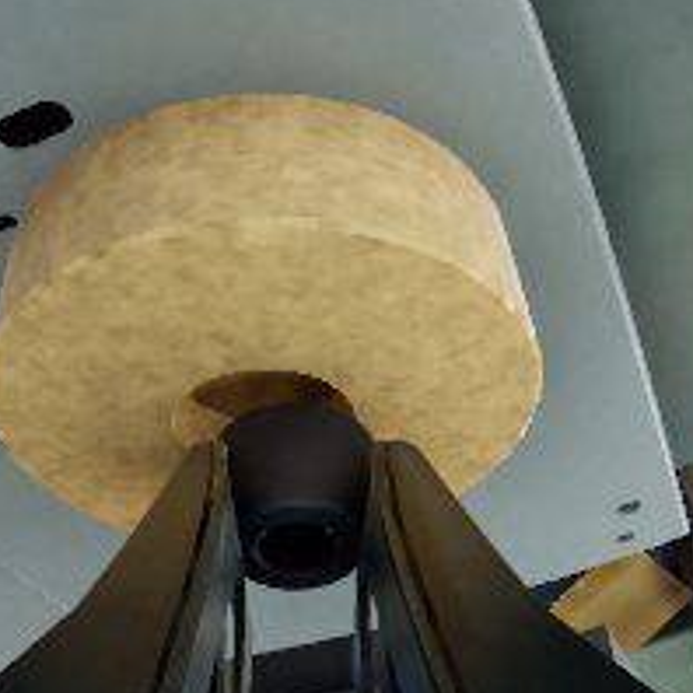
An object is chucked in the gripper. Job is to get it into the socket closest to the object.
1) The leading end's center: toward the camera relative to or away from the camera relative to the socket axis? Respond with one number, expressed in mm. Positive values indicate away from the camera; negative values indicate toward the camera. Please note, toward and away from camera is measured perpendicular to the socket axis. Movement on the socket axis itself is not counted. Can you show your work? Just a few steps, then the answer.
Leading end at x=293, y=462, socket at x=263, y=425
Gap along the axis ≈ 3.1 mm
Pushed straight in, it lands at x=292, y=439
Its miss has a component of 15.4 px away from the camera
Scale that way ≈ 5.12 px/mm
Offset = 15.4 / 5.12 = 3.0 mm
So: 3.0
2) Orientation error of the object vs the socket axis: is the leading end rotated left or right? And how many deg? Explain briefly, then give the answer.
Leading end at x=293, y=462
10 mm back along its center line: x=296, y=530
If it were straight, that would be at x=298, y=543
The difference has a component of 1.4 px left
At about 10.0 px/mm, that's 1.4 / 10.0 = 0.1 mm
Its rear end leans asin(0.1 / 10) = 1° that way, so its leading end points right
So: 1 degree right
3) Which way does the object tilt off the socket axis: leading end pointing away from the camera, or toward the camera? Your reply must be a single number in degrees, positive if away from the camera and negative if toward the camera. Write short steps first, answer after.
If it were straight, the object would be seen about 57° from end-on
It's seen about 45° from end-on
Its rear end leans 57 - 45 = 12° toward the camera, so its leading end points away from the camera
So: 12
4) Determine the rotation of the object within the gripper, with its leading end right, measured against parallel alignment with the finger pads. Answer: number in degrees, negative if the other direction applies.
-1
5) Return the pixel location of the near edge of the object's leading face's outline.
x=291, y=399
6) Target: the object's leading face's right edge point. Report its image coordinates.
x=379, y=458
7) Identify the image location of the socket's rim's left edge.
x=172, y=427
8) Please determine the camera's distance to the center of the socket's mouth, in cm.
10.5 cm
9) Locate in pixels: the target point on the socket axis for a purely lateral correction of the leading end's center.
x=264, y=448
